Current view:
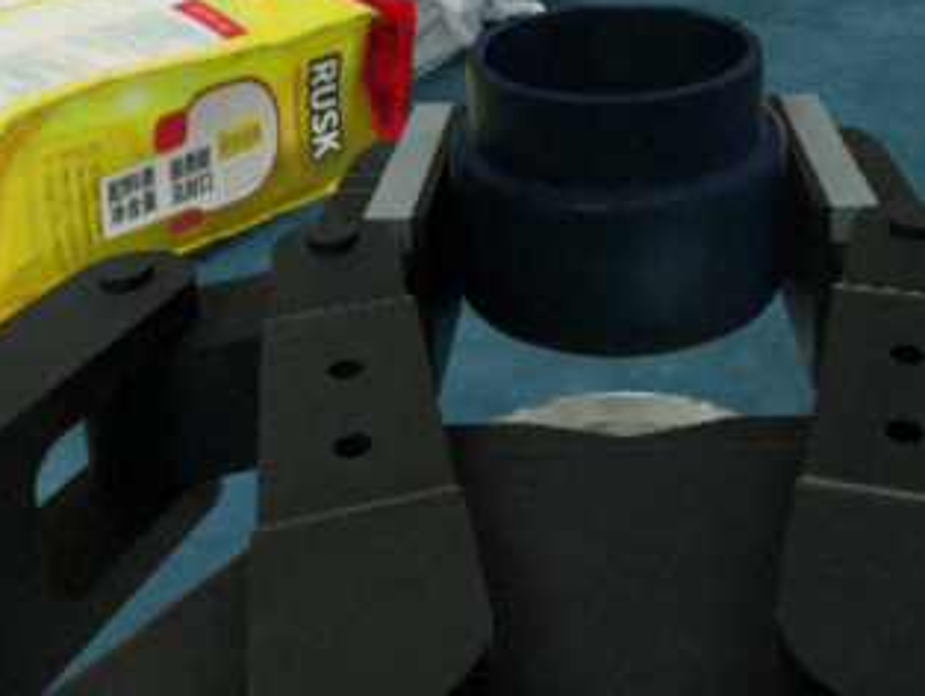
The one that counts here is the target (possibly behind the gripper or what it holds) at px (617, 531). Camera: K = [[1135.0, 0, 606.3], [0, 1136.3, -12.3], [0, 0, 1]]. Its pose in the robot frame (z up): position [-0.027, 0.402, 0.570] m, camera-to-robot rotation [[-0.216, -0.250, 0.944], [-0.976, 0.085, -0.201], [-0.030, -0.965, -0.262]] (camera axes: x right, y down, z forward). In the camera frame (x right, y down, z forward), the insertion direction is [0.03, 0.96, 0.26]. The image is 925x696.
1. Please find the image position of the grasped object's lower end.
x=621, y=272
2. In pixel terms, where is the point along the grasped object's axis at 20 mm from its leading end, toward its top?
x=617, y=129
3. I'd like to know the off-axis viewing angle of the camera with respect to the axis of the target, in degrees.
49 degrees
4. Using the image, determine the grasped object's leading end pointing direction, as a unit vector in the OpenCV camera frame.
[0.03, 0.96, 0.28]
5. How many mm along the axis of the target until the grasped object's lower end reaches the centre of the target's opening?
21.5 mm
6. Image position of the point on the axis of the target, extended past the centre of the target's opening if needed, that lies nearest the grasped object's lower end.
x=612, y=368
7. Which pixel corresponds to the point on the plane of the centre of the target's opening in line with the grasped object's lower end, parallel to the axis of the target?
x=625, y=416
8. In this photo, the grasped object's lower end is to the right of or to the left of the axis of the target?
Right
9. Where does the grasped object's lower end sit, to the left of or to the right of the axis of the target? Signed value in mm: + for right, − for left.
1.4
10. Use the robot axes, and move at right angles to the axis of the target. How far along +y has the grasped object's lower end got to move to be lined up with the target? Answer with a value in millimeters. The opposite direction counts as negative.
5.7
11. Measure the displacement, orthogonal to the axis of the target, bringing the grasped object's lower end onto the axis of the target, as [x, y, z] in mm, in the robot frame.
[-20.4, 5.7, 0.0]
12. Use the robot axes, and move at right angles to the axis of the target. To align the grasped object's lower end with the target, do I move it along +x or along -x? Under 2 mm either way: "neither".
-x
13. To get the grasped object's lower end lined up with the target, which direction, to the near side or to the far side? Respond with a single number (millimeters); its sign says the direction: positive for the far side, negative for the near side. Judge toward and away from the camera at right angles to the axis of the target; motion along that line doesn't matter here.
-21.1
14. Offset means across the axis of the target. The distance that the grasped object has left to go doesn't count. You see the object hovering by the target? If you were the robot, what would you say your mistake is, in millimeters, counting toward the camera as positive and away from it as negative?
-21.1 mm
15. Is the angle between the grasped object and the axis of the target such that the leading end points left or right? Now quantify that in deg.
0 degrees
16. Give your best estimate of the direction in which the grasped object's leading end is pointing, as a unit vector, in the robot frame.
[0.02, 0.00, -1.00]
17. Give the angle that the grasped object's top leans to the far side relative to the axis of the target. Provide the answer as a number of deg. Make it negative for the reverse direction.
-1
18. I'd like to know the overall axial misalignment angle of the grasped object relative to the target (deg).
1 degree
